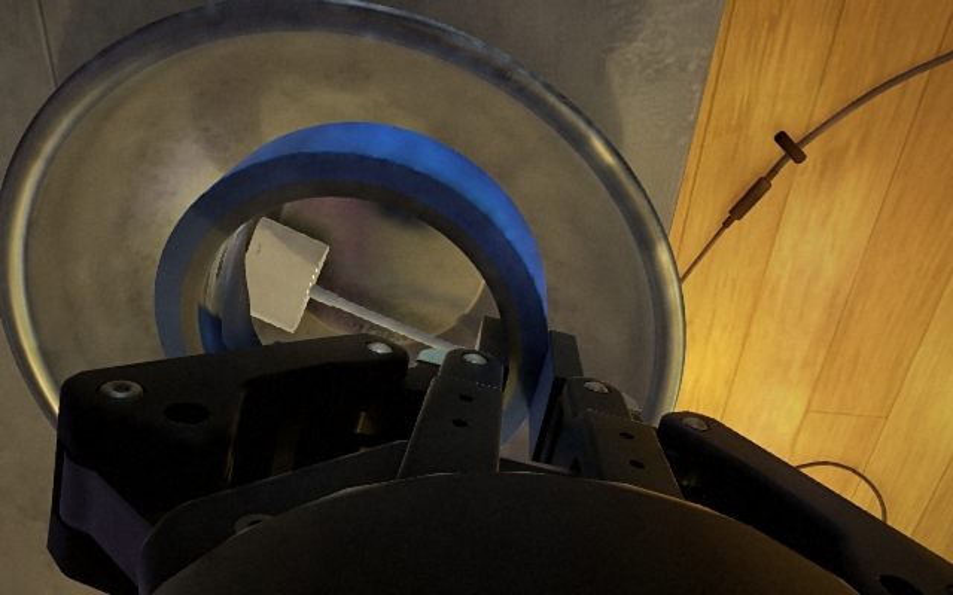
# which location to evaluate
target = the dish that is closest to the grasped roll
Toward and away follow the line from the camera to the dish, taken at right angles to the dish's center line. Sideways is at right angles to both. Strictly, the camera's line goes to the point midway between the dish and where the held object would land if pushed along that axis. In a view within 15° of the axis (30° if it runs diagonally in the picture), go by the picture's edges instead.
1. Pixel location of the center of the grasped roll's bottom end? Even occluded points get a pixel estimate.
(370, 297)
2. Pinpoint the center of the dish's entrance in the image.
(336, 365)
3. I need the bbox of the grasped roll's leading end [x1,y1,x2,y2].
[196, 122, 545, 434]
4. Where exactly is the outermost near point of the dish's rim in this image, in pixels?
(459, 61)
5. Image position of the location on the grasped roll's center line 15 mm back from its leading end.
(358, 325)
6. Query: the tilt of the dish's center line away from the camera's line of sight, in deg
37°
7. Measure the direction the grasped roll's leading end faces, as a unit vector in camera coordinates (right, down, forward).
[0.06, -0.48, 0.87]
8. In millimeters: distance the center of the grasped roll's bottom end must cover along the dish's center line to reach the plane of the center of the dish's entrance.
1 mm
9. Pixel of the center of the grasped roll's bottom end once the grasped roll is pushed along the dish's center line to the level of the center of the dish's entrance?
(371, 294)
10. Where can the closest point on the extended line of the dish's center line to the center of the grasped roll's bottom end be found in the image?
(335, 368)
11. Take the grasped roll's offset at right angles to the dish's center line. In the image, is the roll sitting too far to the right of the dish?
Yes
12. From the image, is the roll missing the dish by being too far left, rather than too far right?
No
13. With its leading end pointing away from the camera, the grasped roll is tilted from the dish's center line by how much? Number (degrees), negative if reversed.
0
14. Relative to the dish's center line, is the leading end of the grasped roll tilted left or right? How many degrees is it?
0°
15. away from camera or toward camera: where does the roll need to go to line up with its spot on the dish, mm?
away from camera, 27 mm
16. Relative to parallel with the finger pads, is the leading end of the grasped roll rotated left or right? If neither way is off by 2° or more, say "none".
left
